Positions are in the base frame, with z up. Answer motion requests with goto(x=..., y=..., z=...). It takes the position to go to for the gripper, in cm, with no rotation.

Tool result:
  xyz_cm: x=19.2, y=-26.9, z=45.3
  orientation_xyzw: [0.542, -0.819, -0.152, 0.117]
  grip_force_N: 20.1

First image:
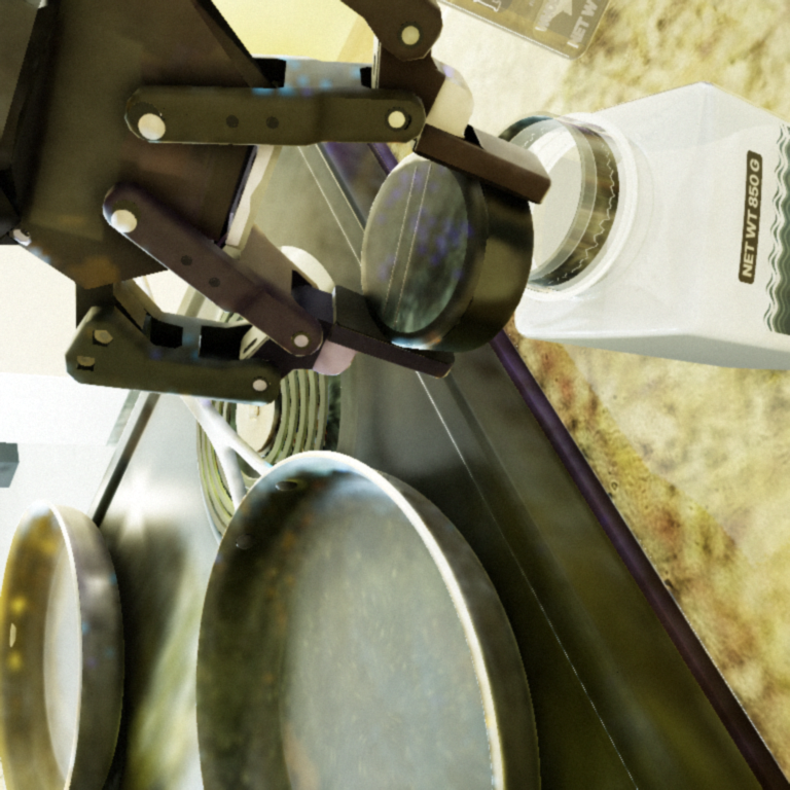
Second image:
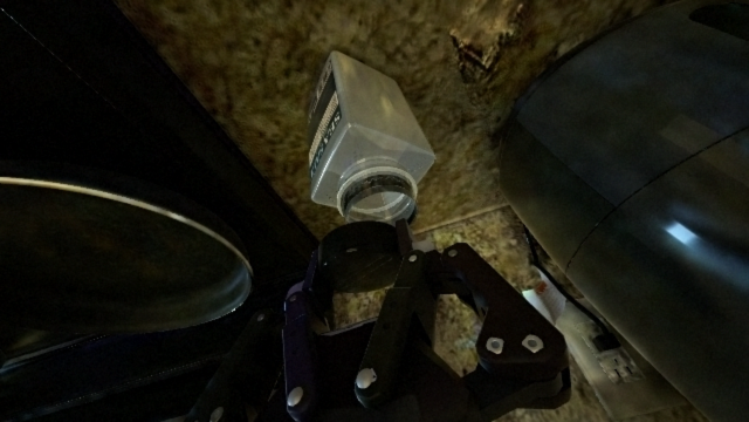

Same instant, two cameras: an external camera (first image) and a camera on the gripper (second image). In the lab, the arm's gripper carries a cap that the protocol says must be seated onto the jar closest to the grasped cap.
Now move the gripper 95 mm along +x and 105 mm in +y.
goto(x=28.7, y=-16.4, z=45.3)
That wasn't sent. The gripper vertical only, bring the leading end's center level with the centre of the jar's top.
goto(x=19.2, y=-26.9, z=44.1)
